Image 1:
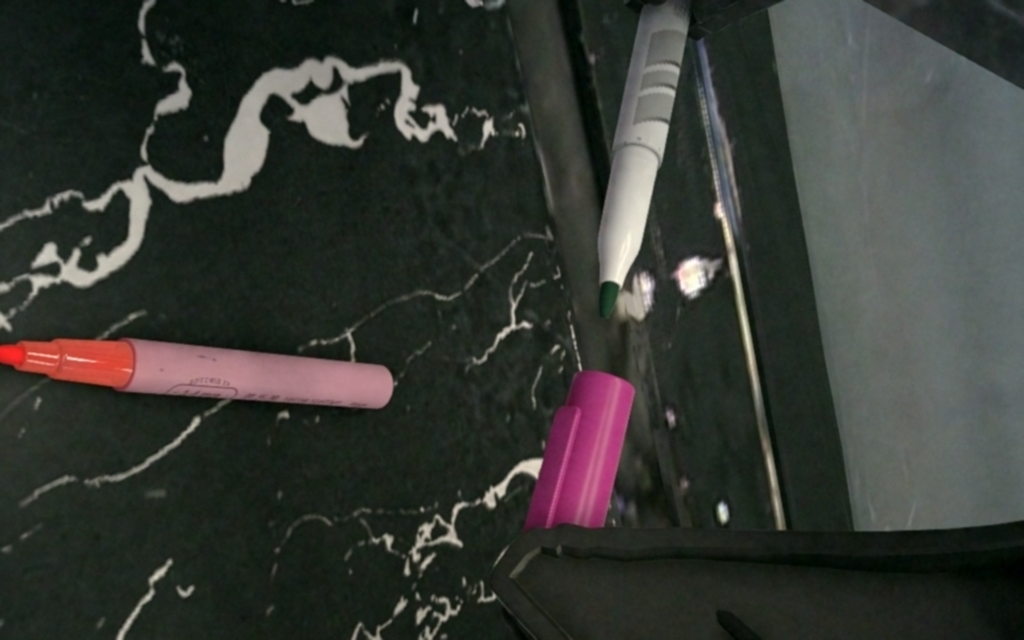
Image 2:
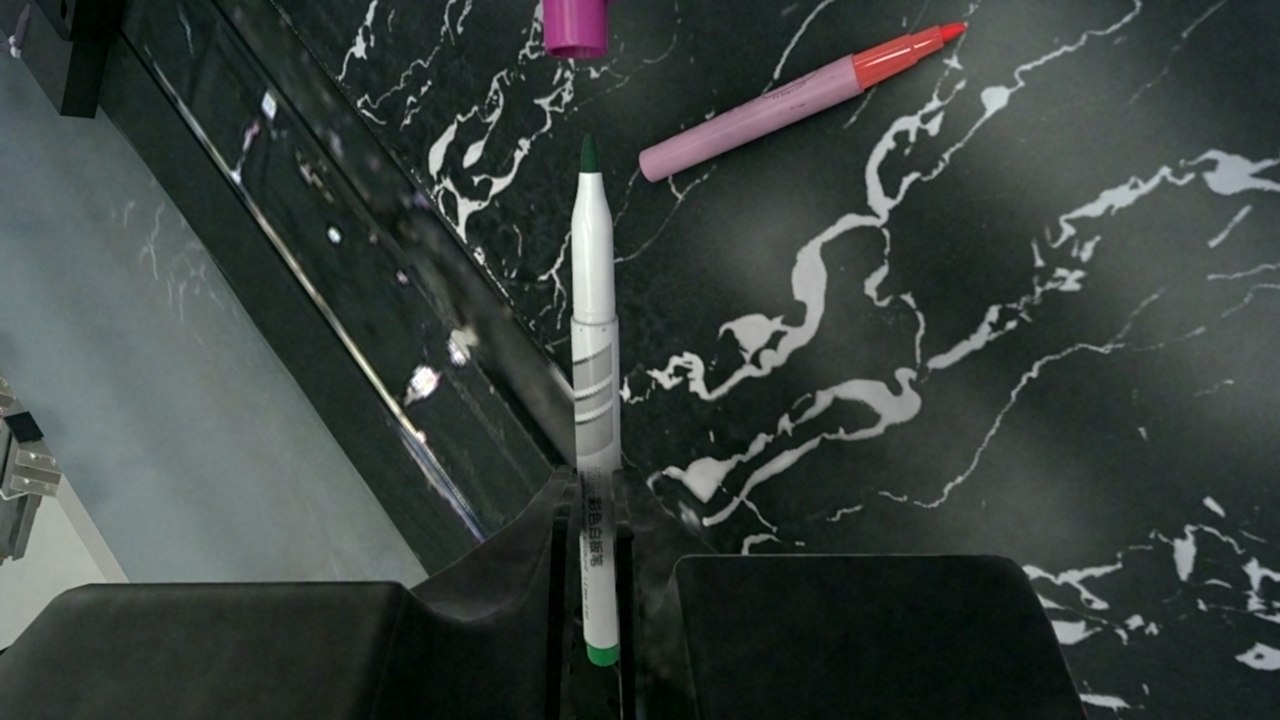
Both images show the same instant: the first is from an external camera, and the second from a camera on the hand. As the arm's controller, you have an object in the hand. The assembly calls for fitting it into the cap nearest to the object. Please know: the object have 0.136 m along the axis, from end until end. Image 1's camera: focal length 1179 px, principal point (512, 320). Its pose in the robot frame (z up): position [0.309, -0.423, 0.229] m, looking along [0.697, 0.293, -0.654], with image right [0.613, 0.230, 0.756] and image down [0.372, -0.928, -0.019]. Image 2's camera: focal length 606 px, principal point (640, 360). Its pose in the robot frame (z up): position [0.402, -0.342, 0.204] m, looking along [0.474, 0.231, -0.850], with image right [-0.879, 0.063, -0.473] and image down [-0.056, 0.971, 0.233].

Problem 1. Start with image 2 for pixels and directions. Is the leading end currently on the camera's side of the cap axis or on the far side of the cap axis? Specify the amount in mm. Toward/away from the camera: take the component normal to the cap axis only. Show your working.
Image 2: leading end at (589, 133), cap at (576, 52)
Image 1: leading end at (603, 318), cap at (604, 383)
Let g be the gap along the axis, d the offset away from image 2's camera, and s the offset to the right in image 2
s ≈ 1.8 mm
In image 2 it looks 13.4 mm out along the axis: 0.98 g + 0.19 d = 13.4
In image 1 it looks 11.2 mm out along the axis: 0.95 g - 0.3 d + 0.1 s = 11.2
Solving: g = 12.9 mm, d = 4.1 mm
Final answer: far side, 4.1 mm

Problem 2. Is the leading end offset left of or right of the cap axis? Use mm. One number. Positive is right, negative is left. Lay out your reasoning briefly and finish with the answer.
Leading end at (589, 133), cap at (576, 52)
Gap along the axis ≈ 12.9 mm
Pushed straight in, it lands at (587, 57)
Its miss has a component of 10.1 px right
Scale that way ≈ 5.7 px/mm
Offset = 10.1 / 5.7 = 1.8 mm
Final answer: 1.8

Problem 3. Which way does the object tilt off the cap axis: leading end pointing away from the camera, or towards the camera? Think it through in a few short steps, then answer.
Leading end at (589, 133)
50 mm back along its center line: (596, 376)
If it were straight, that would be at (597, 389)
The difference has a component of 11.1 px away from the camera
At about 1.44 px/mm, that's 11.1 / 1.44 = 7.7 mm
Its rear end leans asin(7.7 / 50) = 9° that way, so its leading end points towards the camera
Final answer: towards
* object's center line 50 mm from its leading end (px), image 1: (647, 104)
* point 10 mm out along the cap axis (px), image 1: (617, 330)
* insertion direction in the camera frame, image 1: [-0.26, 0.90, -0.35]
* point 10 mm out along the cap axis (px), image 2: (578, 114)
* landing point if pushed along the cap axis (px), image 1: (586, 384)

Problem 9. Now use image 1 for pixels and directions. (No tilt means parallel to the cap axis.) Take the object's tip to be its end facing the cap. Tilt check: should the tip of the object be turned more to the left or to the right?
left
